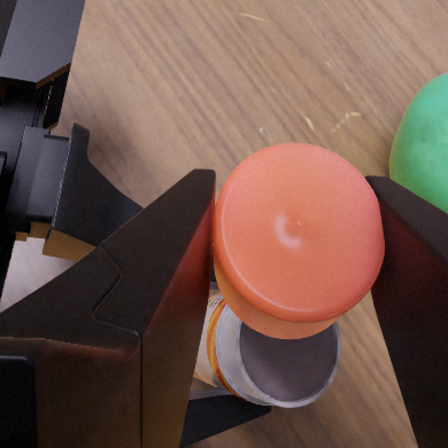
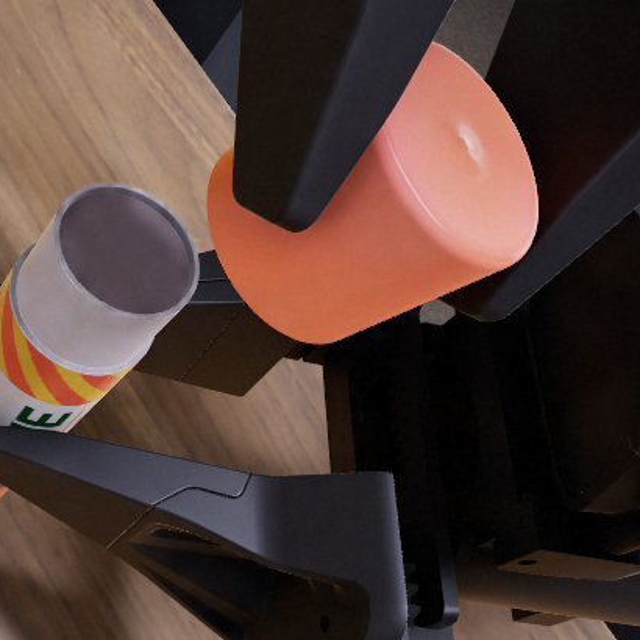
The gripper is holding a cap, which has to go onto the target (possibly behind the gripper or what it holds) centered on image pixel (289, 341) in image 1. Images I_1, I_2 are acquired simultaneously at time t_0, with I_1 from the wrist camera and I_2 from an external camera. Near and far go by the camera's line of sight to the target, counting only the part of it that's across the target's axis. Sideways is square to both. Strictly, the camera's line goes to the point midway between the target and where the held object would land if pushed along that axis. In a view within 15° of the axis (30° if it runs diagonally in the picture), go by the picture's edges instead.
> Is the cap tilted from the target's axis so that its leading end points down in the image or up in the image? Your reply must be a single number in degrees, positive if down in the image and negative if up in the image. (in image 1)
6
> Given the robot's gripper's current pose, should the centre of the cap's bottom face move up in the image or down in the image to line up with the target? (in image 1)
down
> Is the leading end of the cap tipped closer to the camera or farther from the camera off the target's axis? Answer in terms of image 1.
farther
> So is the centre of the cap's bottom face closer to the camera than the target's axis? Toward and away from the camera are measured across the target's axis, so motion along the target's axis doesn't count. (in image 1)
yes
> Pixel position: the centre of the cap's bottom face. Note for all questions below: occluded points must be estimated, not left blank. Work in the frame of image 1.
[285, 256]
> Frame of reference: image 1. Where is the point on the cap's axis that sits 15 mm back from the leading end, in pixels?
[293, 238]
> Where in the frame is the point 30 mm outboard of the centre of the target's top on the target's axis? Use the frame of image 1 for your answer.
[339, 343]
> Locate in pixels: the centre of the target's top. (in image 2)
[128, 248]
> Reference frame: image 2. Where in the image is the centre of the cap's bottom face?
[290, 240]
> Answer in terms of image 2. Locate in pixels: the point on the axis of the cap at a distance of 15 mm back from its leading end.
[387, 186]
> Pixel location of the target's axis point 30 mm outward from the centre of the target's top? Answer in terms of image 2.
[226, 125]
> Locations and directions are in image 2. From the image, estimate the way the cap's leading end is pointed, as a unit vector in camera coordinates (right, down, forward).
[-0.54, 0.32, 0.78]
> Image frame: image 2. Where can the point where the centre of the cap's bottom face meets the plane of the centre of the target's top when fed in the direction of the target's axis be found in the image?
[185, 340]
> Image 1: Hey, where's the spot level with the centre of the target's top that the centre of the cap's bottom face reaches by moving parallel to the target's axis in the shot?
[250, 270]
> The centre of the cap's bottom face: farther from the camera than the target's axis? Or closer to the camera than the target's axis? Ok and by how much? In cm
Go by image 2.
0.60 cm closer
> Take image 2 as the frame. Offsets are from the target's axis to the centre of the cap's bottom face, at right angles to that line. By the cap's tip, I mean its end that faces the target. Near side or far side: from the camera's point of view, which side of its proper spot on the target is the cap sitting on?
Near side
